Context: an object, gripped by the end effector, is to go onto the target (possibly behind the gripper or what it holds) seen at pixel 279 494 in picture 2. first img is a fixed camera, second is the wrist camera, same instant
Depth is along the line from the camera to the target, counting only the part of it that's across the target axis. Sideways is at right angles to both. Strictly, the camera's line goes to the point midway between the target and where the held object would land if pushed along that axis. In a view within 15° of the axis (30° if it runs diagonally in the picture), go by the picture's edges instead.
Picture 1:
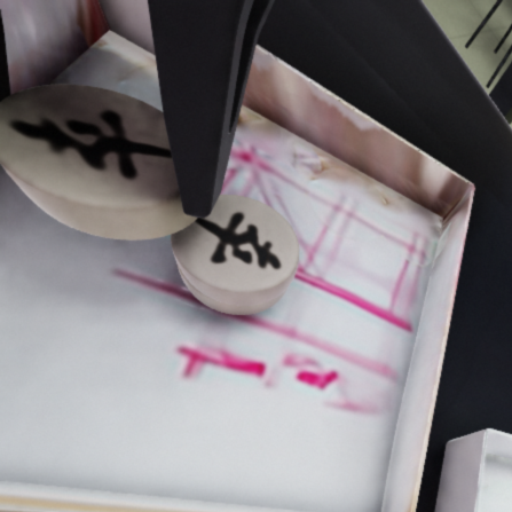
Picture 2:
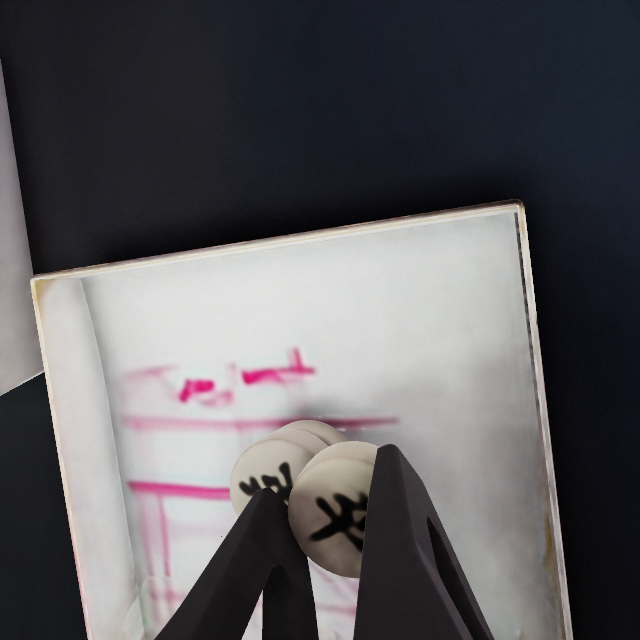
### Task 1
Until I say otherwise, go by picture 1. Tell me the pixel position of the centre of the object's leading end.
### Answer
(126, 185)
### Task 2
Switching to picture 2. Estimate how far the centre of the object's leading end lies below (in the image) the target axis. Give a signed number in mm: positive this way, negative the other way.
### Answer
-3
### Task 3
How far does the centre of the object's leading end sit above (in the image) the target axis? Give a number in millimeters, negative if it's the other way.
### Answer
3
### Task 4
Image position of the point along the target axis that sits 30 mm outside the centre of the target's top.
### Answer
(224, 550)
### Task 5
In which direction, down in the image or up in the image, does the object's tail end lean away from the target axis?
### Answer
Down
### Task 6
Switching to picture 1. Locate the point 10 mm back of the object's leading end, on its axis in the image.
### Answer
(106, 144)
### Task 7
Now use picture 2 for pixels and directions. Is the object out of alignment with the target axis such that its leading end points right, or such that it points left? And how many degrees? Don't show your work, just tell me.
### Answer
Left, 2 degrees
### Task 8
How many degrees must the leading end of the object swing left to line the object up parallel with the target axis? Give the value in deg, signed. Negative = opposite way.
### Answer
-2
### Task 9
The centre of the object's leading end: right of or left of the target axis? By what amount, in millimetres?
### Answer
Right, 20 mm
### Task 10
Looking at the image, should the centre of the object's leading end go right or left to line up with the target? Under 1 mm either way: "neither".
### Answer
Left
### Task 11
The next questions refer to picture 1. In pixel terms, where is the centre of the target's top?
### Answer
(240, 241)
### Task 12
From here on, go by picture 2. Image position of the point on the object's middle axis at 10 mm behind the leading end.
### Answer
(349, 519)
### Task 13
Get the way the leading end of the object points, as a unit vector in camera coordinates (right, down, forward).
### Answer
[0.26, -0.17, 0.95]
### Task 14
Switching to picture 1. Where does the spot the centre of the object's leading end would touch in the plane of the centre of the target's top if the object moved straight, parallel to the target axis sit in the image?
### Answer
(134, 200)
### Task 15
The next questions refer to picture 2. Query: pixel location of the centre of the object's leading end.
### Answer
(359, 497)
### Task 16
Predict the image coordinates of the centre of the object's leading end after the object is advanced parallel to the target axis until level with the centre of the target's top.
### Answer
(363, 490)
